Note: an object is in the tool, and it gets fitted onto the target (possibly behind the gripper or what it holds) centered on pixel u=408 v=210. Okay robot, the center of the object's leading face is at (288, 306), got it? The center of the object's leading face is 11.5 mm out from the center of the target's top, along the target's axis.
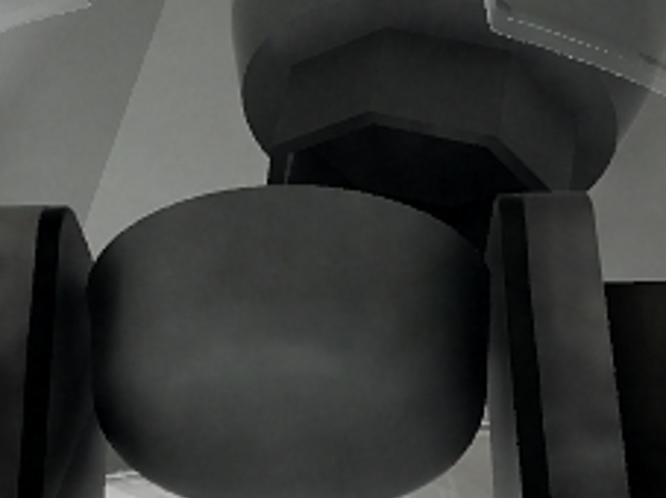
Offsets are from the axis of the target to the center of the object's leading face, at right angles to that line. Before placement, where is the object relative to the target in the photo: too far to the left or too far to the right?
It's too far to the left.
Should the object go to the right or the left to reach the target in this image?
The right
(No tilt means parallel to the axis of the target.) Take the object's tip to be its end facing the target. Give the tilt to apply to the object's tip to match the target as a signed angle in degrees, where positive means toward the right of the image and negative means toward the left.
+10°
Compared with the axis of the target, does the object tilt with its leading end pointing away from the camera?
Yes
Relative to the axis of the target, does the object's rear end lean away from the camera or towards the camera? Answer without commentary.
Towards
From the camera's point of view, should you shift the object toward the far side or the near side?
The far side
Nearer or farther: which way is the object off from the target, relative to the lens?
Nearer
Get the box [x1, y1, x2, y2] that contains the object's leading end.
[86, 185, 494, 403]
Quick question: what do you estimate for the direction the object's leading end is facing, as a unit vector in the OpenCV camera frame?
[0.03, -0.85, 0.52]
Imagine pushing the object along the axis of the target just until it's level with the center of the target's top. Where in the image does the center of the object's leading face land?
(316, 185)
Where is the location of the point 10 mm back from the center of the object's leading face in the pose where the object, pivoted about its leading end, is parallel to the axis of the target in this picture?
(263, 421)
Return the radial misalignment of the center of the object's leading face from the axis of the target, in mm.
8 mm
